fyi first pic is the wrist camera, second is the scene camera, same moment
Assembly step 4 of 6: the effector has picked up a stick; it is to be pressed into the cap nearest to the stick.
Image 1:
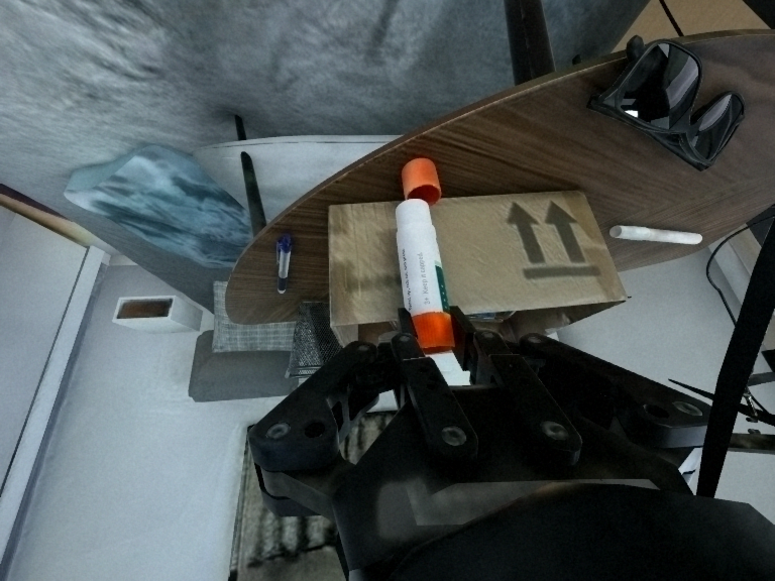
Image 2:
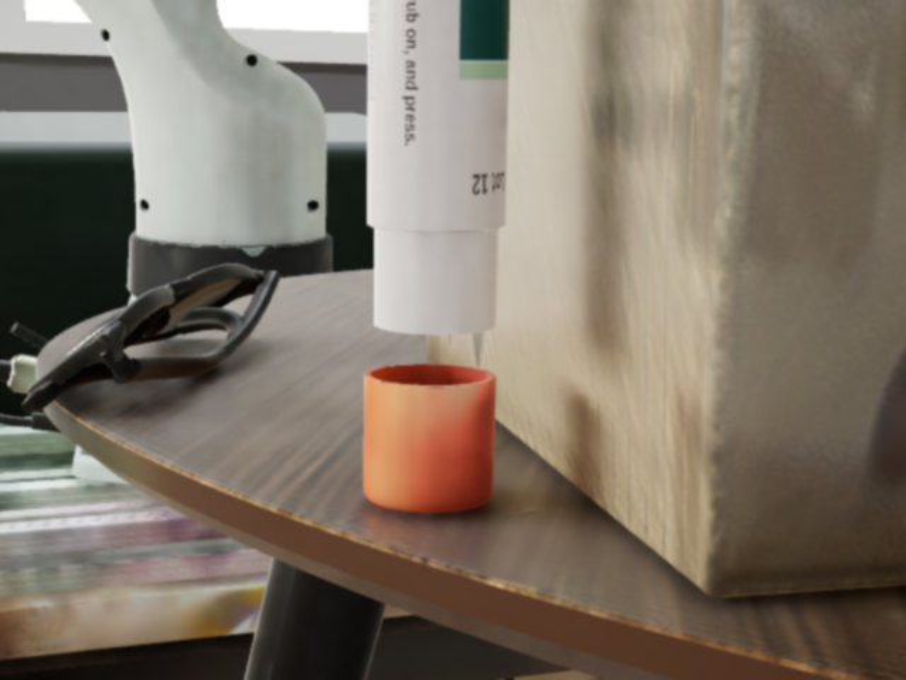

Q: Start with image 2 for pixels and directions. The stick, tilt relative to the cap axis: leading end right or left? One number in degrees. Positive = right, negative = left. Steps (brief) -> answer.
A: Leading end at (435, 324)
50 mm back along its center line: (438, 60)
If it were straight, that would be at (439, 60)
The difference has a component of 1.5 px left
At about 5.34 px/mm, that's 1.5 / 5.34 = 0.3 mm
Its tail end leans asin(0.3 / 50) = 0° that way
So: 0

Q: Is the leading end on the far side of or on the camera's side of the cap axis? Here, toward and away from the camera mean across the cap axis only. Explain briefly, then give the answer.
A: Image 2: leading end at (435, 324), cap at (430, 374)
Image 1: leading end at (412, 210), cap at (423, 197)
Let g be the gap along the axis, d the offset away from image 2's camera, and s the offset to the right in image 2
s ≈ 0.8 mm
In image 2 it looks 9.7 mm out along the axis: 0.98 g + 0.17 d = 9.7
In image 1 it looks -9.2 mm across the axis (right is positive): 0.88 d - 0.47 s = -9.2
Solving: g = 11.6 mm, d = -10.0 mm
So: Camera's side

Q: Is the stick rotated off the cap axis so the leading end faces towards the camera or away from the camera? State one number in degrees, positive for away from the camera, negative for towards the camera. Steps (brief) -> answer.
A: If it were straight, the stick would be seen about 82° from end-on
It's seen about 81° from end-on
Its tail end leans 82 - 81 = 1° towards the camera, so its leading end points away from the camera
So: 1
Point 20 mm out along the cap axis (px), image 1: (427, 220)
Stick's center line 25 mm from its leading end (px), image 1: (416, 240)
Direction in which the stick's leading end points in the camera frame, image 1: [-0.09, -0.92, 0.38]
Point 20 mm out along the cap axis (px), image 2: (431, 274)
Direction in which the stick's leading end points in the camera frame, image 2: [-0.01, 0.98, 0.17]
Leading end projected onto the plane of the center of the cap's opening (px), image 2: (434, 383)
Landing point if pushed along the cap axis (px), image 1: (409, 197)

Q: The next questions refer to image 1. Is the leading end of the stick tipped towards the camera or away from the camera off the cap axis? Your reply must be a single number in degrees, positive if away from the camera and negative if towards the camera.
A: 1

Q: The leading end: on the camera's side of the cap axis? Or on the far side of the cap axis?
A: Camera's side
